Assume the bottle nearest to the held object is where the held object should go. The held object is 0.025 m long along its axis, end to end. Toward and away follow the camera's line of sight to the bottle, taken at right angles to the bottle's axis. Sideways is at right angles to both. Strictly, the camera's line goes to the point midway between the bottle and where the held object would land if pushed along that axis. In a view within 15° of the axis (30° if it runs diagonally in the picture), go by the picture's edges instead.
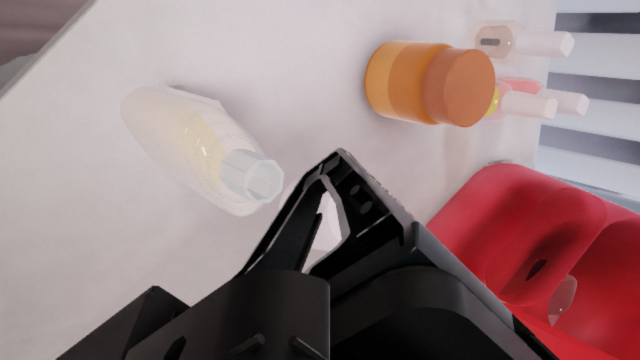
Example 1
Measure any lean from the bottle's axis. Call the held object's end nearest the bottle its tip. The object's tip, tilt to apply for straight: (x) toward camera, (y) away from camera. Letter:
x
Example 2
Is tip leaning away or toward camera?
away
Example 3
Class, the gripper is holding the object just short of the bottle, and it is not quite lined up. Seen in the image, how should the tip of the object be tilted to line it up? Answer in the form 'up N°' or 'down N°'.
up 14°
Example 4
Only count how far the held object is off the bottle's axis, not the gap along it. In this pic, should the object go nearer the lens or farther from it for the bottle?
Farther
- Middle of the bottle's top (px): [264, 181]
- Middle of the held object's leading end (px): [310, 211]
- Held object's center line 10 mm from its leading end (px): [330, 211]
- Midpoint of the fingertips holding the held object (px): [355, 192]
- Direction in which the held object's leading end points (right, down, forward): [-0.54, 0.05, 0.84]
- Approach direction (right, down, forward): [-0.57, -0.24, 0.78]
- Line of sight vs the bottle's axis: 33 deg
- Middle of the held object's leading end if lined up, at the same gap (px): [324, 211]
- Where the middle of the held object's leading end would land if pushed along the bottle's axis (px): [251, 181]
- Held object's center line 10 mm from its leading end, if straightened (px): [331, 221]
